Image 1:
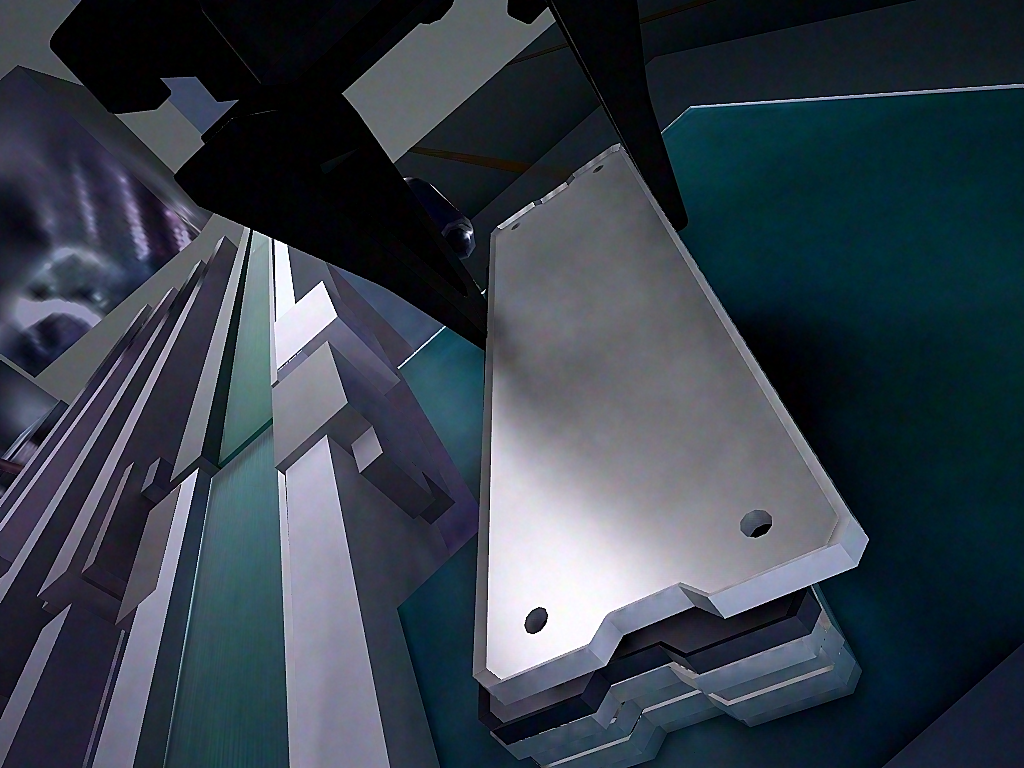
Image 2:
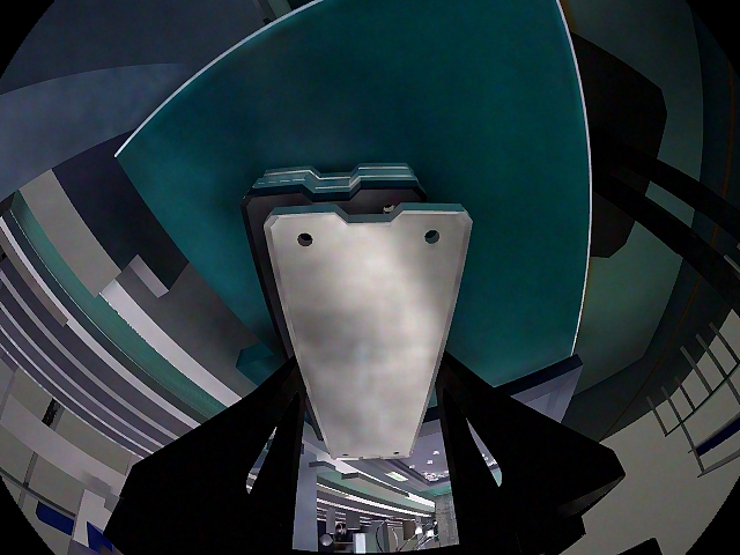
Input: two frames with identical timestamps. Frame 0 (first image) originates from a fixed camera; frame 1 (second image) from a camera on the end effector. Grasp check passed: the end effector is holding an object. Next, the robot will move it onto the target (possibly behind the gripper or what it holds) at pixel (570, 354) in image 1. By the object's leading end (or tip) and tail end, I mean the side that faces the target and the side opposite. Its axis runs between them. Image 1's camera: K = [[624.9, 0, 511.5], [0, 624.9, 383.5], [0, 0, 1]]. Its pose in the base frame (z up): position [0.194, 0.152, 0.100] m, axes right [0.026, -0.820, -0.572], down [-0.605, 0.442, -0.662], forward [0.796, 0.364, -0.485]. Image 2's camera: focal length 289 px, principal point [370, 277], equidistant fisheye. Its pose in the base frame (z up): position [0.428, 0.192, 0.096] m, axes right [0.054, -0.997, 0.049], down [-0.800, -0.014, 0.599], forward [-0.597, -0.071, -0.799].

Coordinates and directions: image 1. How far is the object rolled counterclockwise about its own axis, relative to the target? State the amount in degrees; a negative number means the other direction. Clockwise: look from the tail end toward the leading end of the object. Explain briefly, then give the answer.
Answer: Across its leading end, its midline runs from [495, 370] to [689, 251]
Matched to the target, that would run from [495, 370] to [688, 251]
So it's rolled about 0°
So: 0
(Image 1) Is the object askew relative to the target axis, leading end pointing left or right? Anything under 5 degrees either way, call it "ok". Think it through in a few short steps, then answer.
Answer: Leading end at [586, 314]
10 mm back along its center line: [562, 282]
If it were straight, that would be at [563, 282]
The difference has a component of 0.4 px left
At about 4.56 px/mm, that's 0.4 / 4.56 = 0.1 mm
Its tail end leans asin(0.1 / 10) = 1° that way, so its leading end points right
So: ok
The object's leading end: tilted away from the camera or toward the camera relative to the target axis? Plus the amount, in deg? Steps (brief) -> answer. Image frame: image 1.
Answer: Leading end at [586, 314]
10 mm back along its center line: [562, 282]
If it were straight, that would be at [563, 282]
The difference has a component of 0.4 px away from the camera
At about 1.89 px/mm, that's 0.4 / 1.89 = 0.2 mm
Its tail end leans asin(0.2 / 10) = 1° that way, so its leading end points toward the camera
So: 1 degree toward
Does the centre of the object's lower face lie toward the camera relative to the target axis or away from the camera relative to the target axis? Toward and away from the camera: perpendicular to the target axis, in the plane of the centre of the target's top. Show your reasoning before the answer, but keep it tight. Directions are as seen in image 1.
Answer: Image 1: leading end at [586, 314], target at [570, 354]
Image 2: leading end at [370, 391], target at [348, 373]
Let g be the gap along the axis, d the offset away from image 1's camera, and s the offset to the right in image 1
s ≈ 8.6 mm
In image 1 it looks 5.1 mm out along the axis: 0.86 g + 0.5 d - 0.02 s = 5.1
In image 2 it looks 8.0 mm out along the axis: 0.83 g - 0.54 d - 0.16 s = 8.0
Solving: g = 8.6 mm, d = -4.2 mm
So: Toward
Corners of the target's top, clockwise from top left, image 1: [486, 268], [611, 185], [823, 613], [478, 743]
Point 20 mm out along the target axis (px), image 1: [524, 294]
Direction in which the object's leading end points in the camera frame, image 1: [0.58, 0.67, 0.47]
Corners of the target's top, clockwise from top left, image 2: [237, 194], [428, 184], [395, 438], [318, 440]
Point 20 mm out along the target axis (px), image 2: [348, 413]
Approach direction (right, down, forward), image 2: [-0.05, -0.60, 0.80]
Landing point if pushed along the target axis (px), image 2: [369, 375]
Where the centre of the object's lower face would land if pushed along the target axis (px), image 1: [605, 340]
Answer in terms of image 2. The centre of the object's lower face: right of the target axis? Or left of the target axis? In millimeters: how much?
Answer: 9.4 mm right
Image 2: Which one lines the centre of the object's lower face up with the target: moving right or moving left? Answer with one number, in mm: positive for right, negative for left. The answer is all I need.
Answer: -9.4
